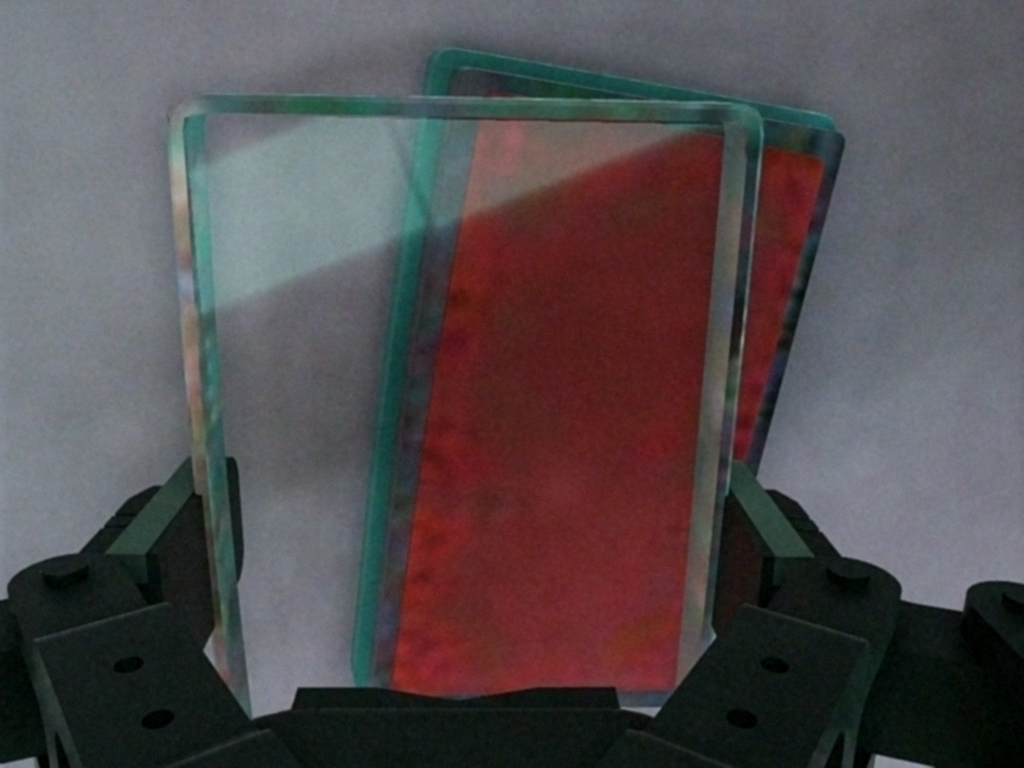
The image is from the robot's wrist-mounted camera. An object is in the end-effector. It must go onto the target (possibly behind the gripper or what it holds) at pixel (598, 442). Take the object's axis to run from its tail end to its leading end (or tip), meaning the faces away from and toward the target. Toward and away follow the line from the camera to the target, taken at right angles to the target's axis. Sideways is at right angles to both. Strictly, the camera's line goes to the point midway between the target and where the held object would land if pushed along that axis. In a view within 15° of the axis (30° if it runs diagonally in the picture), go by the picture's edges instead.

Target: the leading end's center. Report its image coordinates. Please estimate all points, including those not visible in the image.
(463, 522)
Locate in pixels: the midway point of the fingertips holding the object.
(468, 506)
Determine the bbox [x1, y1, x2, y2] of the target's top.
[361, 59, 859, 718]
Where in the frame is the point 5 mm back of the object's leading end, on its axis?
(463, 537)
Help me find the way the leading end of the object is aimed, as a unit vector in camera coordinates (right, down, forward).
[-0.04, -0.32, 0.95]
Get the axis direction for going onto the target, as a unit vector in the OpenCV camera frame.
[-0.25, -0.35, 0.91]
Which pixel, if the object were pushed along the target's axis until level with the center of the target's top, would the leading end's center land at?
(441, 468)
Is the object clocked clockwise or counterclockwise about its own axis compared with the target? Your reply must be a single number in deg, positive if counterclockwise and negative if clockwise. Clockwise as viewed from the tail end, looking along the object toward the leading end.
+9
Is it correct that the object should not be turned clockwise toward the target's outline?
No
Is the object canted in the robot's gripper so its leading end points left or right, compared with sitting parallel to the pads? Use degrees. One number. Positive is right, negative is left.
0
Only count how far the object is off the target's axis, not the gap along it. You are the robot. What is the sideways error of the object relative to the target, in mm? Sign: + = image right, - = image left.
-27 mm
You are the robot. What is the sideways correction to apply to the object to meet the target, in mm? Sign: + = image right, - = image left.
+27 mm
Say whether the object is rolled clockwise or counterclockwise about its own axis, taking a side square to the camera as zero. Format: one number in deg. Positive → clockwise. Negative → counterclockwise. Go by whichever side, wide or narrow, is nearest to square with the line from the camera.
-1
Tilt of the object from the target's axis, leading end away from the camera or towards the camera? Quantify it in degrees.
Away, 8°
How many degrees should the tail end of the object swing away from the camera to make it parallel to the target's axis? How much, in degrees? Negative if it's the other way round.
+8
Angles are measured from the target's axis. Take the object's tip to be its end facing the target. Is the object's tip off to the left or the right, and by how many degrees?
The right, 10°
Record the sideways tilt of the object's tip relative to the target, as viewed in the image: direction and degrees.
Right, 10°
